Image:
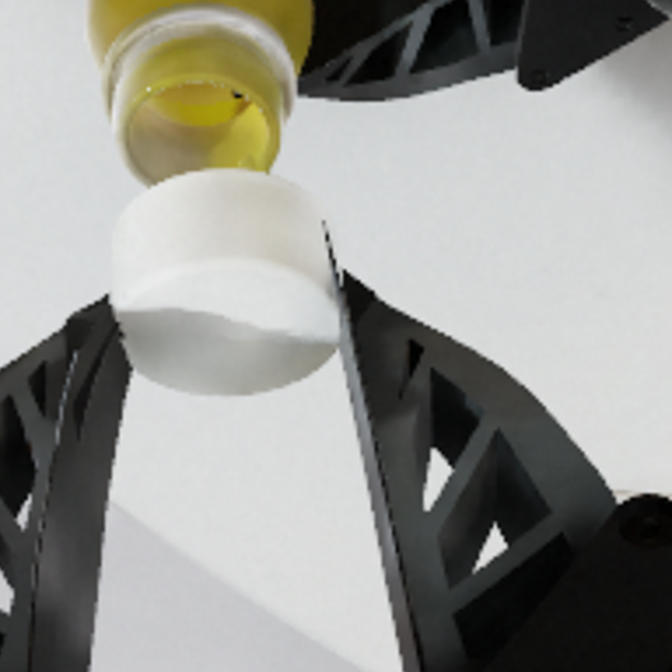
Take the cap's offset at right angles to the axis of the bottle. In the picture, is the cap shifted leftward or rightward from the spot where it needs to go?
It's shifted rightward.

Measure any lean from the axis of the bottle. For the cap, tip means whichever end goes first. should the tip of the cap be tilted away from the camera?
yes

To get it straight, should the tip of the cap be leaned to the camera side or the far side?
Lean it 7.9° to the far side.
